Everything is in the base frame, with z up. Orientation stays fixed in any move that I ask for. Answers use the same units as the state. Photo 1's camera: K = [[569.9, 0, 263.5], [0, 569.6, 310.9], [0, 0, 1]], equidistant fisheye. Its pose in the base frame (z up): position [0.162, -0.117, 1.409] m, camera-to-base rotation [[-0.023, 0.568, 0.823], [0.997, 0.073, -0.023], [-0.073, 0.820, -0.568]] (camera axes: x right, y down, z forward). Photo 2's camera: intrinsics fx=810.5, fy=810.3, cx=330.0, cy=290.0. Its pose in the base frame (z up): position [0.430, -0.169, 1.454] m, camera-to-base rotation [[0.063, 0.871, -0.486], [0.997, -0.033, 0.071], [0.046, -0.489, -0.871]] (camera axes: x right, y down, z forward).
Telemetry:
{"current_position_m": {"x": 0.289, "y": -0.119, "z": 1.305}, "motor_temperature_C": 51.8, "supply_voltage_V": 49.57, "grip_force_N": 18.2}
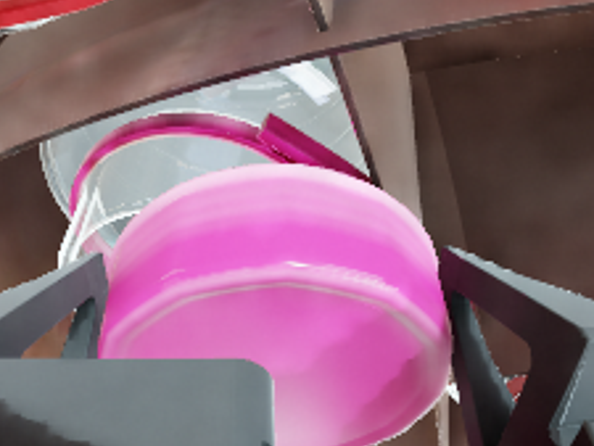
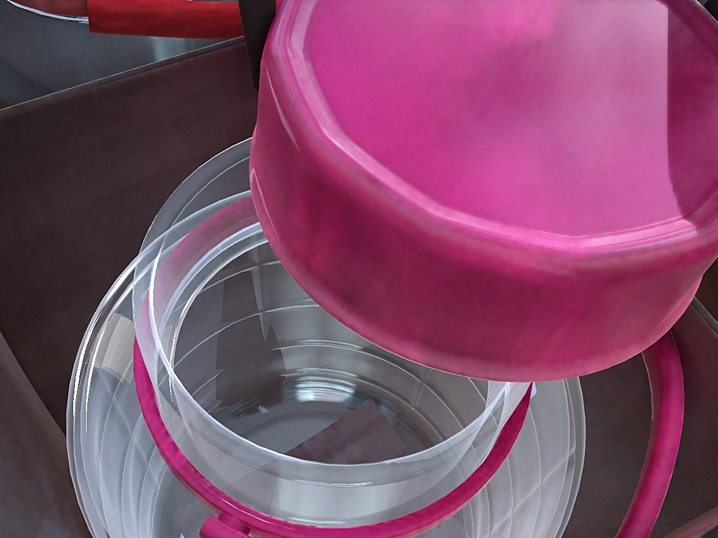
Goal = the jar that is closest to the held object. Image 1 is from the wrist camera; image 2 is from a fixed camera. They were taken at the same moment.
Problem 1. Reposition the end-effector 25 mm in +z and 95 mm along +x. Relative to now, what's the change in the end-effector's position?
{"x": 0.095, "y": 0.000, "z": 0.025}
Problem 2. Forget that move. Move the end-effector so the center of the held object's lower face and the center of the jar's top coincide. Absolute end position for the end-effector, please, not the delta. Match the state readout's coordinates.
{"x": 0.309, "y": -0.153, "z": 1.294}
